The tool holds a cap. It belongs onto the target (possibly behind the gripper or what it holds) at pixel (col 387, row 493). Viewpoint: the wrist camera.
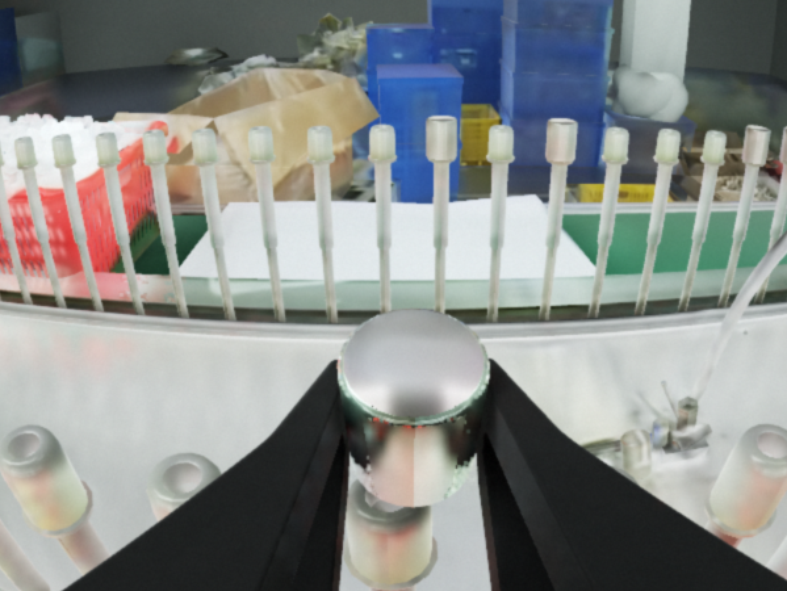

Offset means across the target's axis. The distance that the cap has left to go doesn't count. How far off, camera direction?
0.7 mm too close to the camera.
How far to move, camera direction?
0.7 mm away from the camera.
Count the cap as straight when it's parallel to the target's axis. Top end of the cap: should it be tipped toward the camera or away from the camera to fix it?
away
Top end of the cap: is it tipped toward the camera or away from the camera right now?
toward
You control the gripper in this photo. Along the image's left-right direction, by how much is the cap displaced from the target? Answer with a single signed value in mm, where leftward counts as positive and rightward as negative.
-5.7 mm
